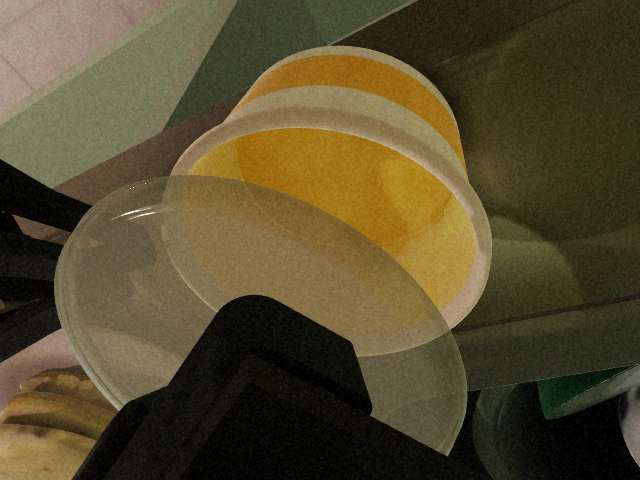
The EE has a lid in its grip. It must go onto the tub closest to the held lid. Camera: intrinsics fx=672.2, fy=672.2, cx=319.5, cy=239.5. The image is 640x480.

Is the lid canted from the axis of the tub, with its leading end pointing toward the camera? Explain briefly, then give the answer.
Leading end at [254, 355]
10 mm back along its center line: [239, 382]
If it were straight, that would be at [244, 385]
The difference has a component of 1.5 px toward the camera
At about 1.99 px/mm, that's 1.5 / 1.99 = 0.8 mm
Its back end leans asin(0.8 / 10) = 5° that way, so its leading end points away from the camera
Final answer: no
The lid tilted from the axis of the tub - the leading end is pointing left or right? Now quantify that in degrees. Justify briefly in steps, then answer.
Leading end at [254, 355]
10 mm back along its center line: [239, 382]
If it were straight, that would be at [244, 385]
The difference has a component of 6.5 px left
At about 3.79 px/mm, that's 6.5 / 3.79 = 1.7 mm
Its back end leans asin(1.7 / 10) = 10° that way, so its leading end points right
Final answer: right, 10 deg
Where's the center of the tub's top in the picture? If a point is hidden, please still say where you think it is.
[320, 257]
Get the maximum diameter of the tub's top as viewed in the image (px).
337 px
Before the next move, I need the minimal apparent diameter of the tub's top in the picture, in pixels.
230 px
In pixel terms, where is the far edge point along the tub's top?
[292, 349]
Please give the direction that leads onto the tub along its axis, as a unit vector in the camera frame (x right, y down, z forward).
[0.17, -0.70, 0.70]
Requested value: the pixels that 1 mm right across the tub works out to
3.2
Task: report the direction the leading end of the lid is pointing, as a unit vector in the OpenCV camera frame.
[0.32, -0.59, 0.74]
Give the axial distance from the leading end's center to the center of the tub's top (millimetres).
41.0 mm
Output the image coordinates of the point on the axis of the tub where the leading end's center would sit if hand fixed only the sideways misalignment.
[294, 364]
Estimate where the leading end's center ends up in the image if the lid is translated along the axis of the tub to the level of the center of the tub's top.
[285, 249]
